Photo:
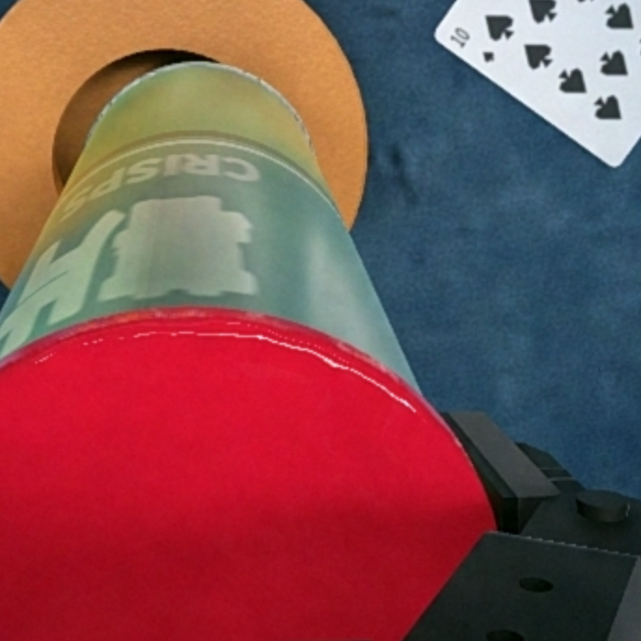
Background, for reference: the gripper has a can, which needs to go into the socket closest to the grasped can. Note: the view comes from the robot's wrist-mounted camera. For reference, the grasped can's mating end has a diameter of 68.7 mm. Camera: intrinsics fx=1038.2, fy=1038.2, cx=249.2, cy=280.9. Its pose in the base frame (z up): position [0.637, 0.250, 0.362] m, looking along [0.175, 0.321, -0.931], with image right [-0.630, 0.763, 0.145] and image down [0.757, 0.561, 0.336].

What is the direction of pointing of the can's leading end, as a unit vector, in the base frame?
[-0.06, 0.08, -0.99]
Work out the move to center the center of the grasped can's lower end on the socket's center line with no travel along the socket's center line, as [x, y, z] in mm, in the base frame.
[4.8, -6.3, 0.0]
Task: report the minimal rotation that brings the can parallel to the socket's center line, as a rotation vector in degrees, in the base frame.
[-5, -4, 0]
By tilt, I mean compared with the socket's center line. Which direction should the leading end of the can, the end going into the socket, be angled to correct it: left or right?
left
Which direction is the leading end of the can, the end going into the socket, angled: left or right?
right
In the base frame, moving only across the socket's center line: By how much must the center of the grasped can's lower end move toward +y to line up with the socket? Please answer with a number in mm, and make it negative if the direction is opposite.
-6.3
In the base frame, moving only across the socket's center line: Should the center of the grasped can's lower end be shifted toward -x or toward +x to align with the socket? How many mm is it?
4.8 mm +x
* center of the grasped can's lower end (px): (199, 181)
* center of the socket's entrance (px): (166, 163)
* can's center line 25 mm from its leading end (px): (198, 203)
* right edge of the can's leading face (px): (316, 179)
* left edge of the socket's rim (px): (52, 167)
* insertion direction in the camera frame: [-0.14, -0.34, 0.93]
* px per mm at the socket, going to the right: 3.2
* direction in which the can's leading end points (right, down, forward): [-0.04, -0.33, 0.94]
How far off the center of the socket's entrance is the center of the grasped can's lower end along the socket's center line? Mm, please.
Unclear from nearly end-on: about 16 to 50 mm. A side view would settle it.
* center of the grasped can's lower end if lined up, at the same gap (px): (171, 181)
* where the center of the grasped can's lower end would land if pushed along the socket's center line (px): (191, 163)
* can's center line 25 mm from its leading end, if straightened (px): (208, 203)
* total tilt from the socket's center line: 6°
